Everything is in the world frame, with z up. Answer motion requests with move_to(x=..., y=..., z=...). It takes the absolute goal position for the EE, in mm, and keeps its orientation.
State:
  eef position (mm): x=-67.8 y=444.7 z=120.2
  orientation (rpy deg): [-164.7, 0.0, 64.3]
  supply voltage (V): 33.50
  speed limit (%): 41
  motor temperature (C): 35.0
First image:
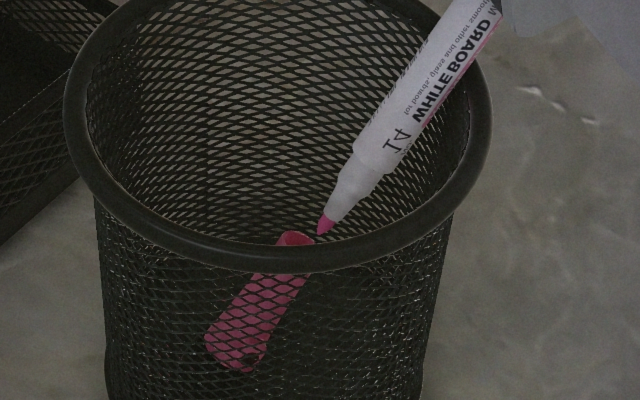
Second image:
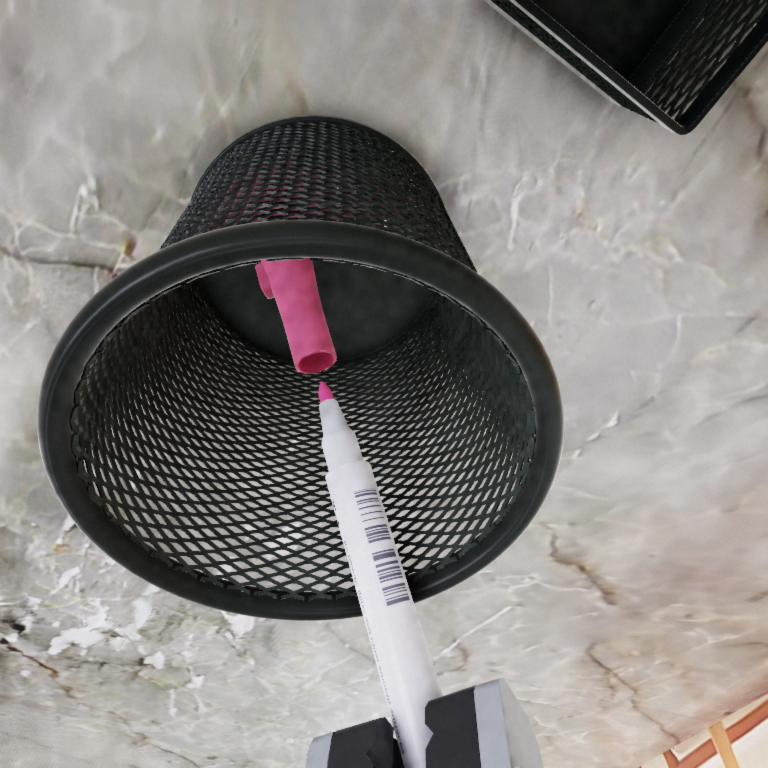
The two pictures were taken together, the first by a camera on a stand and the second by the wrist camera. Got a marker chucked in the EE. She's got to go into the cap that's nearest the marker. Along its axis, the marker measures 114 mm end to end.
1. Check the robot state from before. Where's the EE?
x=-67.8 y=444.7 z=120.2
